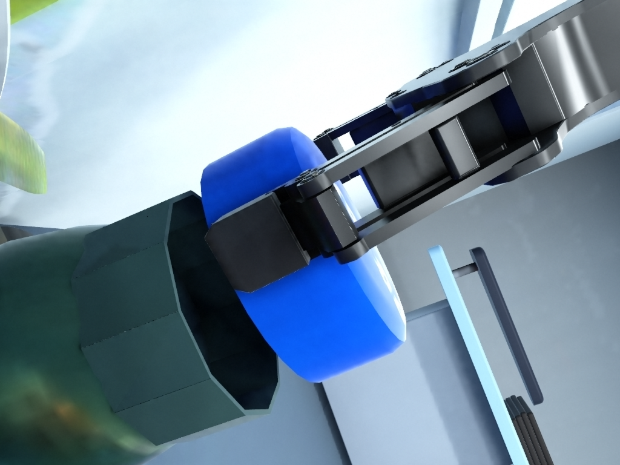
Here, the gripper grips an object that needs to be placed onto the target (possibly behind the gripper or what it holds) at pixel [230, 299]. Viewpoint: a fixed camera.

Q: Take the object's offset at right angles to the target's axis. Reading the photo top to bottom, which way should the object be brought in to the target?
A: Toward the bottom
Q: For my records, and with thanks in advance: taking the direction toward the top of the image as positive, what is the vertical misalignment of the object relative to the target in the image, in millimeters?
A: +4 mm
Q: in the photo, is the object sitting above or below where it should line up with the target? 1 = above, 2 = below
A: 1
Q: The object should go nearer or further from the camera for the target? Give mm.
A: Nearer, 14 mm.
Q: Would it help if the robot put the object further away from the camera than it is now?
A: No
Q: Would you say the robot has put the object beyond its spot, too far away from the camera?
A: Yes
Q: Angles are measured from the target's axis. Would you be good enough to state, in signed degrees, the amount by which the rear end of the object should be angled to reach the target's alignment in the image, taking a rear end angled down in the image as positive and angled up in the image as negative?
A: +5.5°
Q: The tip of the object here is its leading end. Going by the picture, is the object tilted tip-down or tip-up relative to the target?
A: tip-down
